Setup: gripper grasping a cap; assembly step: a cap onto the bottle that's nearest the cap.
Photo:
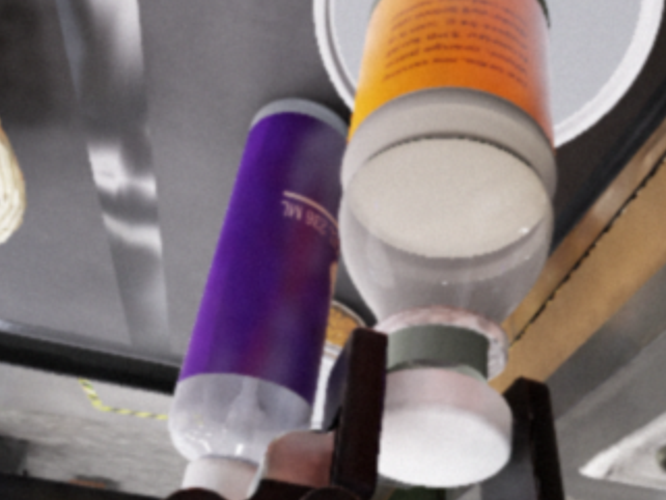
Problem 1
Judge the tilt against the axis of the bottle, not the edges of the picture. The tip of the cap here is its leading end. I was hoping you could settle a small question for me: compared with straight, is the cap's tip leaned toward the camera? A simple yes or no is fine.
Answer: No

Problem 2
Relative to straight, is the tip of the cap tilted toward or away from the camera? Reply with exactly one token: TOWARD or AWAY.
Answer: AWAY

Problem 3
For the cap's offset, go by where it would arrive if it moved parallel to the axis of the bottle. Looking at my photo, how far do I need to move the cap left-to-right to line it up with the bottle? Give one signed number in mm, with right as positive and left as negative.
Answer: +0.9 mm

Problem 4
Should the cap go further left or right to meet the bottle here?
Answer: right

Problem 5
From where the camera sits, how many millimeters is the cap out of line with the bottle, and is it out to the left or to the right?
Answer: 0.9 mm, to the left

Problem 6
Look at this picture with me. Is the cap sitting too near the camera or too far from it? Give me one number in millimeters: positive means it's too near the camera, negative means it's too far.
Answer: +9.8 mm

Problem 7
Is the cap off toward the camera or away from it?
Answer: toward
